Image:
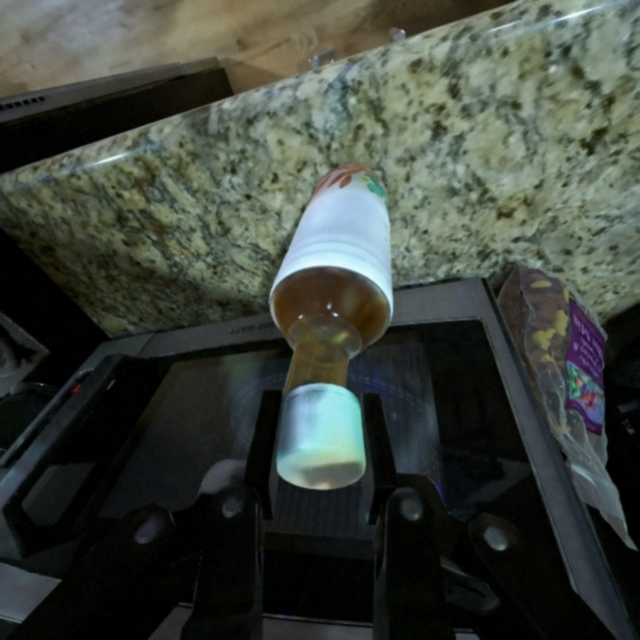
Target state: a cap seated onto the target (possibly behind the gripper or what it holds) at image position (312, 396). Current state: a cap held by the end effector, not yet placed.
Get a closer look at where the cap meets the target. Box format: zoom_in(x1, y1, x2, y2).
zoom_in(260, 360, 410, 510)
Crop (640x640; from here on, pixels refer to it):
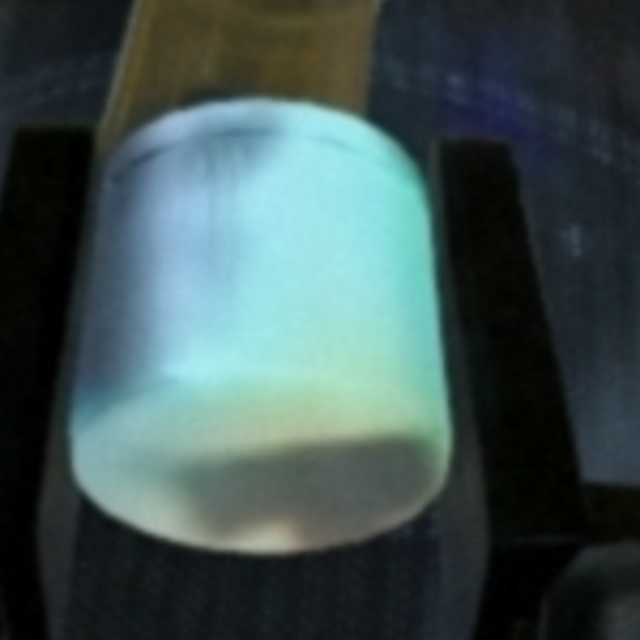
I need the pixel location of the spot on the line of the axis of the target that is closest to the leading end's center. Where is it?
[217, 203]
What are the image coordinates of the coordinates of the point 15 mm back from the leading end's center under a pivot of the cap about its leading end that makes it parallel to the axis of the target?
[237, 365]
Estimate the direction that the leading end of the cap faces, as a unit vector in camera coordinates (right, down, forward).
[0.02, -0.64, 0.77]
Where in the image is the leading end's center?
[261, 205]
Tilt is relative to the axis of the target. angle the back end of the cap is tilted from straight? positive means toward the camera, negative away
+5°
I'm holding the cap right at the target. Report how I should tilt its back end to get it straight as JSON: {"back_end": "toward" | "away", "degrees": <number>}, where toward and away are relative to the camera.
{"back_end": "away", "degrees": 5}
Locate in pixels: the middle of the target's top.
[225, 157]
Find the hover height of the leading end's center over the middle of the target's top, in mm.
5
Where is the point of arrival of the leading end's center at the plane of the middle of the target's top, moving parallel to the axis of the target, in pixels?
[269, 159]
